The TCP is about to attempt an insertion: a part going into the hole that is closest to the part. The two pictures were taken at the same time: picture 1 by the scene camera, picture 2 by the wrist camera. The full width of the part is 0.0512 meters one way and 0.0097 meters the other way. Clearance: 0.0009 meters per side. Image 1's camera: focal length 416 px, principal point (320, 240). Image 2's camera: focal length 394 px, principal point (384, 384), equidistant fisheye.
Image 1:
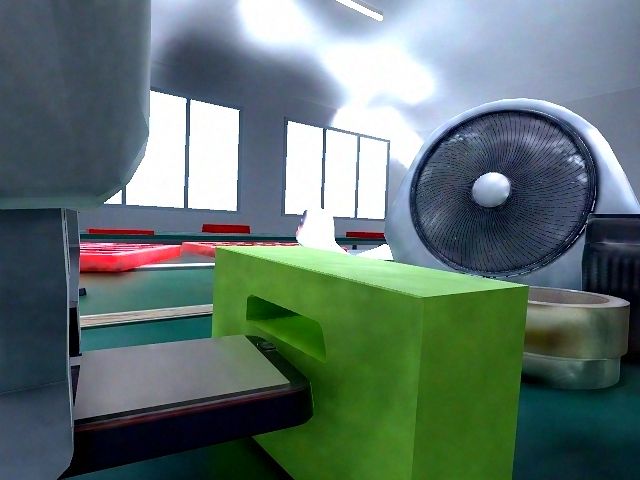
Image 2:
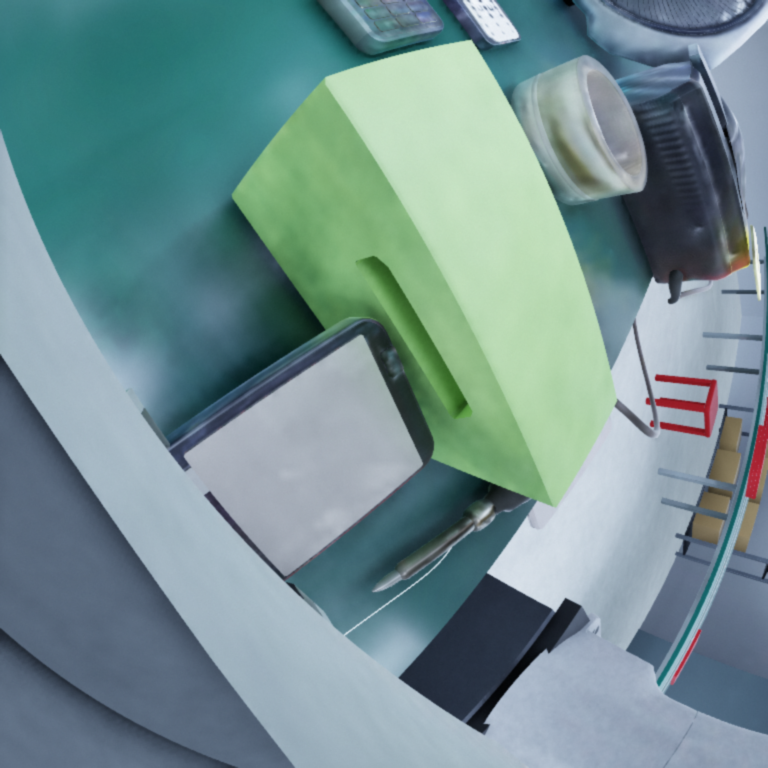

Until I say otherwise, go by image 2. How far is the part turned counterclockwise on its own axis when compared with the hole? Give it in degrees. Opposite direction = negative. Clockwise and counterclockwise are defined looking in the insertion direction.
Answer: -1
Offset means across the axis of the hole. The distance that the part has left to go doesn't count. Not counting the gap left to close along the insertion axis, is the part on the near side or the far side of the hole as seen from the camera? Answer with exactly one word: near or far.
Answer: far
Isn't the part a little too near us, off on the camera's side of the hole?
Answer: No
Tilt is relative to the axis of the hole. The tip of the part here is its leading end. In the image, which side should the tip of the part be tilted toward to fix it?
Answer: Left
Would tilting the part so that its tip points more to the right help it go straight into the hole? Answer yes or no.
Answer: no
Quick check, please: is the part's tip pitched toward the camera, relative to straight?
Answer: No
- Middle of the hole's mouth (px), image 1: (281, 323)
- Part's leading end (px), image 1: (286, 369)
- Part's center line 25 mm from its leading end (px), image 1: (206, 381)
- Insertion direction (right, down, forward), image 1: [0.80, 0.01, 0.59]
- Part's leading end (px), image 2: (406, 389)
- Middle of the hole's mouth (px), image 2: (422, 348)
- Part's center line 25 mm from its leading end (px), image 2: (336, 442)
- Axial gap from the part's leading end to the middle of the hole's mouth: 4.5 mm
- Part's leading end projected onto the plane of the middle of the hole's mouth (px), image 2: (416, 378)
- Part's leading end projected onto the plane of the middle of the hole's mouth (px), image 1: (298, 366)
